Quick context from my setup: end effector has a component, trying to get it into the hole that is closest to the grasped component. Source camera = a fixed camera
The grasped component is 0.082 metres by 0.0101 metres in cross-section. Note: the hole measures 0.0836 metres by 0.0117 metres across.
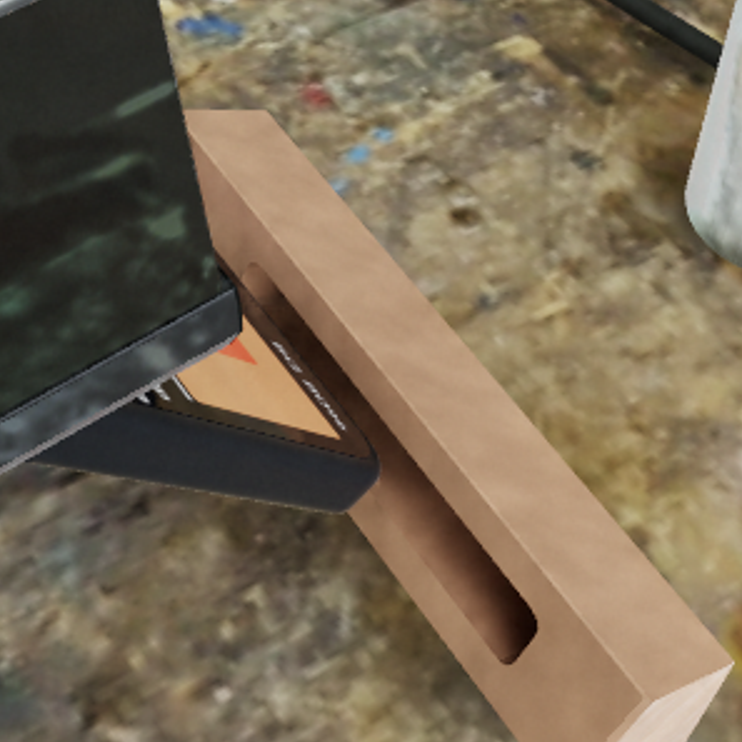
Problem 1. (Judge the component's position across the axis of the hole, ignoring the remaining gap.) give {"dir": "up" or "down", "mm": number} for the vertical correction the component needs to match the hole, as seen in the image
{"dir": "down", "mm": 23}
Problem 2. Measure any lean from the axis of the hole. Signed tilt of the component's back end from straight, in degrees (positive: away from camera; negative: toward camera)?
-19.6°
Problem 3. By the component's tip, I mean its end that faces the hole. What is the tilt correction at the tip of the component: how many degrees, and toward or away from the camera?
19.6° toward the camera
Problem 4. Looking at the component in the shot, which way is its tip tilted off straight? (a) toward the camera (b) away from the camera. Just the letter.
b
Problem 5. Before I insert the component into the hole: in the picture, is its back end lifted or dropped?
Lifted
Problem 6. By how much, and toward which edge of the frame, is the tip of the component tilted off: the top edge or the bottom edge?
14.3° toward the bottom edge
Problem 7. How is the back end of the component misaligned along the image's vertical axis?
Tilted up
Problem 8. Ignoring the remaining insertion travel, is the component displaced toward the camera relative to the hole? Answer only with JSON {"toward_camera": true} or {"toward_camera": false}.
{"toward_camera": false}
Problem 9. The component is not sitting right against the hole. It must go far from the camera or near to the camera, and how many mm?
Near to the camera, by 22 mm.
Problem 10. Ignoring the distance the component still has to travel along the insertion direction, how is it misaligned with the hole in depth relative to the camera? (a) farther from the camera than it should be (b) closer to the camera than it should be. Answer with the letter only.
a
